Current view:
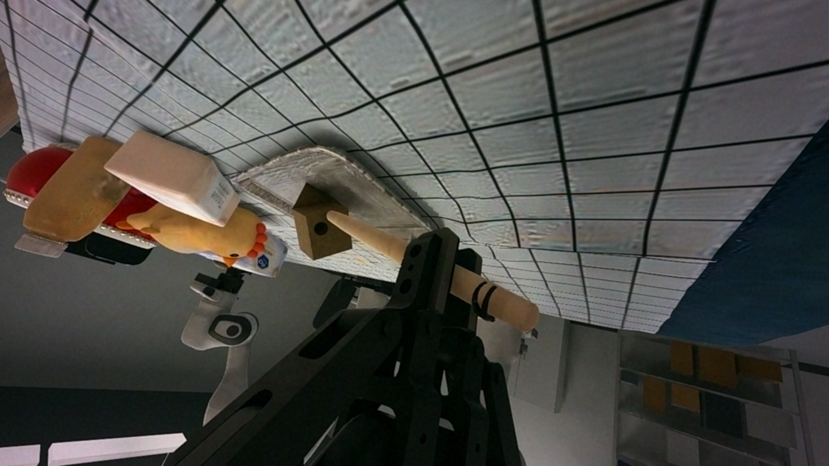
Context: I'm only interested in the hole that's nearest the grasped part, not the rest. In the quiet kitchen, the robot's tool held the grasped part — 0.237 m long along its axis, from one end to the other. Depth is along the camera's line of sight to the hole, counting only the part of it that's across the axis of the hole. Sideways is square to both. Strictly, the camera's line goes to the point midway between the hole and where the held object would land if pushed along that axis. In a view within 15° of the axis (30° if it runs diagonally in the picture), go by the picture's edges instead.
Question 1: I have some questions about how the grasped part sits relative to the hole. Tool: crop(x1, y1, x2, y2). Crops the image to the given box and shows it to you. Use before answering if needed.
crop(290, 140, 390, 240)
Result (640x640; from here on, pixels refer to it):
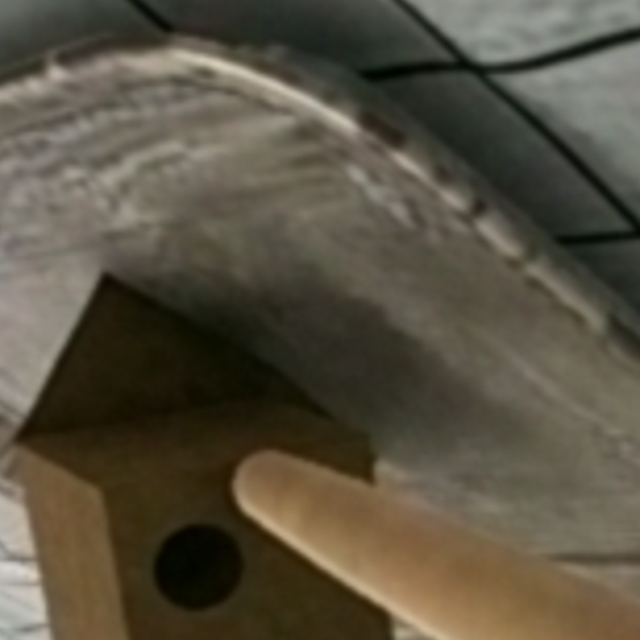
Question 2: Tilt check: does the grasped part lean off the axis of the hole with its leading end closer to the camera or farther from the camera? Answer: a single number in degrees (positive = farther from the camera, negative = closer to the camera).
9
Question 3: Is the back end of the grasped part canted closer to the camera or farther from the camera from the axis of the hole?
closer
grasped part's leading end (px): [268, 484]
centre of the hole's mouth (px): [199, 566]
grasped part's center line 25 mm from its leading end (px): [313, 506]
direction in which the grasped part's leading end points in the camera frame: [-0.52, -0.19, 0.83]
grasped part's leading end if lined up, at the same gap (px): [221, 579]
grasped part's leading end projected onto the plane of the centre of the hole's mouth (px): [245, 473]
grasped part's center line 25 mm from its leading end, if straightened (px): [337, 515]
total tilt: 10 degrees
